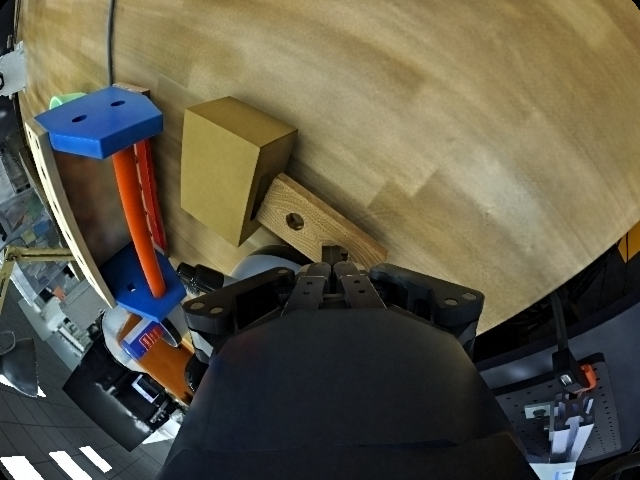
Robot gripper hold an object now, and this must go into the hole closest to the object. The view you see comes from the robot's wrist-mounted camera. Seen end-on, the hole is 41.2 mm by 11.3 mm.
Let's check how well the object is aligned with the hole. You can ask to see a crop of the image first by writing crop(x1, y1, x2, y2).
crop(220, 140, 400, 320)
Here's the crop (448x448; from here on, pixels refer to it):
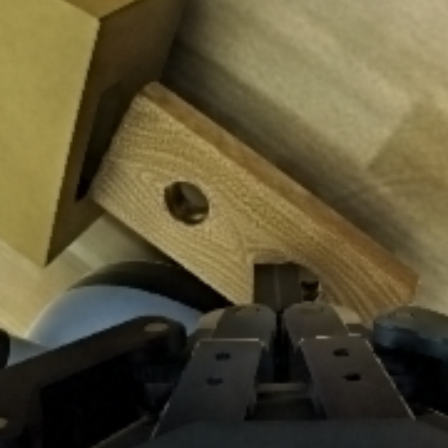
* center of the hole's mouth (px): [97, 143]
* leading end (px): [117, 138]
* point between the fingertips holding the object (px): [276, 299]
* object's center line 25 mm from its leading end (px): [189, 191]
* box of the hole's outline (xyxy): [73, 75, 126, 206]
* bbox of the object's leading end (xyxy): [84, 77, 154, 194]
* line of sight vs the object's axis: 78°
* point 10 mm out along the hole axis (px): [126, 162]
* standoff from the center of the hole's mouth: 2.8 mm
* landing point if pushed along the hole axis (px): [109, 133]
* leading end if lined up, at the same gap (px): [105, 149]

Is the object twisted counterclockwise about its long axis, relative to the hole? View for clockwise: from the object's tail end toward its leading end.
no

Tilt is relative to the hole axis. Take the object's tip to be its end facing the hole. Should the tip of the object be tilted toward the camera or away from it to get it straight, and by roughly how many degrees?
Away from the camera, 7°

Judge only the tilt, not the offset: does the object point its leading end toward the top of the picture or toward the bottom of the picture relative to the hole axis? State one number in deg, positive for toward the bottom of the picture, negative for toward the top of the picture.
-4

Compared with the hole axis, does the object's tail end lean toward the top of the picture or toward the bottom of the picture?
down

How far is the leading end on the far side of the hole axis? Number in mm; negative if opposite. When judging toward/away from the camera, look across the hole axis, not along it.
3.3

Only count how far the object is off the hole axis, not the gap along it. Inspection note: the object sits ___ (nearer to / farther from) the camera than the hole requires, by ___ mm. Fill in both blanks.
Farther from, 3.3 mm
